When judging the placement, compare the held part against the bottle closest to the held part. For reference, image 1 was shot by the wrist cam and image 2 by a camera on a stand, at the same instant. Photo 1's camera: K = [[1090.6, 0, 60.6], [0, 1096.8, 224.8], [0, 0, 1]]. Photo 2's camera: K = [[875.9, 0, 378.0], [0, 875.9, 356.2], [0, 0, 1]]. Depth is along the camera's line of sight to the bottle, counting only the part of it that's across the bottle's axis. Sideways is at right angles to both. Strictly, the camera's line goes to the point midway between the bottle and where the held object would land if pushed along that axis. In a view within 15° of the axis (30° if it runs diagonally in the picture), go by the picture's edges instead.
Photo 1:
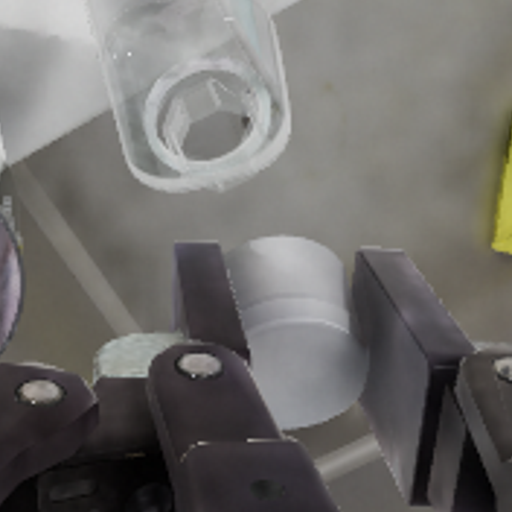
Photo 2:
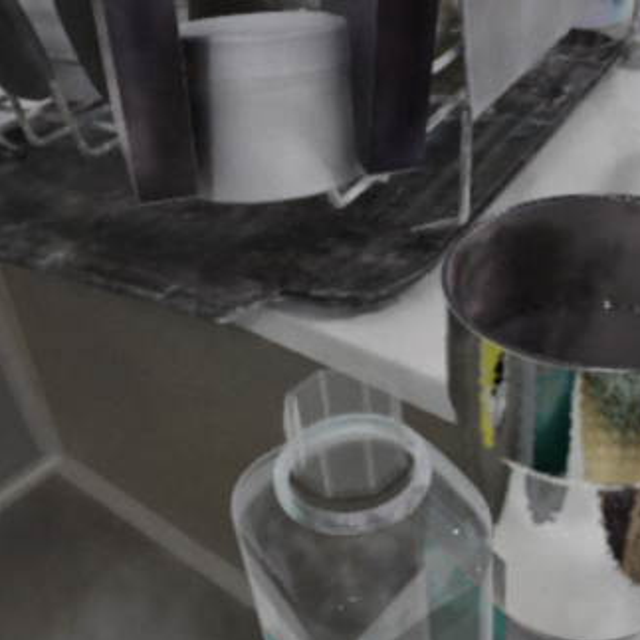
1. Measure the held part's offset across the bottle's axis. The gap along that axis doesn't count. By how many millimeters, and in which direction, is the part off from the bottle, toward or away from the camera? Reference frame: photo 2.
8.3 mm away from the camera
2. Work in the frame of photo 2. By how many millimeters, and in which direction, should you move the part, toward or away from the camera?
8.3 mm toward the camera
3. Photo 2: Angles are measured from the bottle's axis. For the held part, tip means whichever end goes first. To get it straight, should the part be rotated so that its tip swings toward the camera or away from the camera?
Away from the camera
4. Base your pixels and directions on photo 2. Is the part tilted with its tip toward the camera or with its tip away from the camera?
It's tilted 10° with its tip toward the camera.
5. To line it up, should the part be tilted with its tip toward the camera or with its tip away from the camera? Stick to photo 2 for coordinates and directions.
Tilt it 10° with its tip away from the camera.
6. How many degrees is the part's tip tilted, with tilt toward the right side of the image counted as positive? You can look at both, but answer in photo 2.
-3°
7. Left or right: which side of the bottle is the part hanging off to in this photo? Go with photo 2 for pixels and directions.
left
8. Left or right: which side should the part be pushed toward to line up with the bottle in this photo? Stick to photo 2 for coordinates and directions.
right
